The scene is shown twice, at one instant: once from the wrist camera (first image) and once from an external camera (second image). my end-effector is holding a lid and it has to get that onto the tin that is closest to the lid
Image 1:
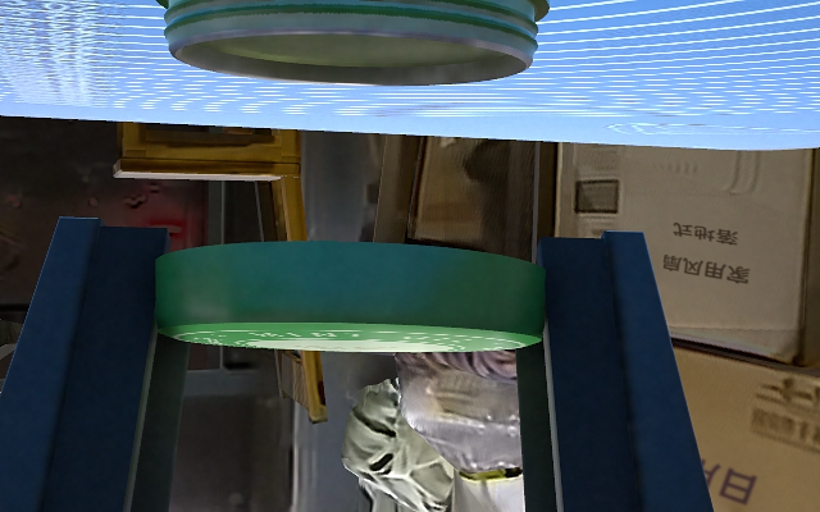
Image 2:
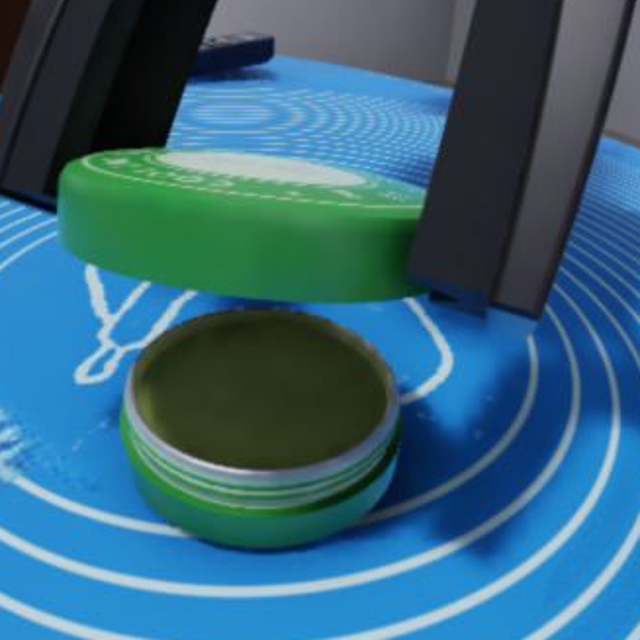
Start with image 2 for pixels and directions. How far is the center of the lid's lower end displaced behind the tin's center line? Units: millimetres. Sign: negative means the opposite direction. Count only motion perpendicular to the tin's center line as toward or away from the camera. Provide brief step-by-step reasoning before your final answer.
Image 2: leading end at (252, 238), tin at (262, 375)
Image 1: leading end at (353, 271), tin at (352, 65)
Let g be the gap along the axis, d the offset away from image 2's camera, and s the offset to the right in image 2
s ≈ -1.7 mm
In image 2 it looks 16.5 mm out along the axis: 0.8 g + 0.6 d + 0.01 s = 16.5
In image 1 it looks 24.4 mm out along the axis: 0.99 g - 0.12 d - 0.07 s = 24.4
Solving: g = 24.0 mm, d = -4.5 mm
Answer: -4.5
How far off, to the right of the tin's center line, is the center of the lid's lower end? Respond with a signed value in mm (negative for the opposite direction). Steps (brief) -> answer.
Leading end at (252, 238), tin at (262, 375)
Gap along the axis ≈ 24.0 mm
Pushed straight on, it lands at (250, 393)
Its miss has a component of 11.8 px to the left
Scale that way ≈ 6.87 px/mm
Offset = 11.8 / 6.87 = 1.7 mm
Answer: -1.7
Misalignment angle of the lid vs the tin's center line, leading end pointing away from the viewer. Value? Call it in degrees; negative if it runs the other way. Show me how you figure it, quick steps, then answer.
If it were straight, the lid would be seen about 66° from end-on
It's seen about 77° from end-on
Its tail end leans 77 - 66 = 11° away from the viewer, so its leading end points toward the viewer
Answer: -11
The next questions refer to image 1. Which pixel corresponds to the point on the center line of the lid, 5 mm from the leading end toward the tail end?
(352, 313)
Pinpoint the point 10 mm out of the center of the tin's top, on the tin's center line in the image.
(351, 153)
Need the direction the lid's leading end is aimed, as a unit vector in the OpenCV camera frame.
[0.02, -0.99, 0.15]
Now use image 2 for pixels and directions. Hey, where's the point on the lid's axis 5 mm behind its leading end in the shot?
(257, 198)
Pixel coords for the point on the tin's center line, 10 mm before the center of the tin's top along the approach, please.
(264, 318)
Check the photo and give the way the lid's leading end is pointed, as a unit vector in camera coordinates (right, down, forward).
[-0.13, 0.87, 0.48]
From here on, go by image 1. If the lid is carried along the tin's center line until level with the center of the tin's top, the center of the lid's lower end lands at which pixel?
(357, 70)
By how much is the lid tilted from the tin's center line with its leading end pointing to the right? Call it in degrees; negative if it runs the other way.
1
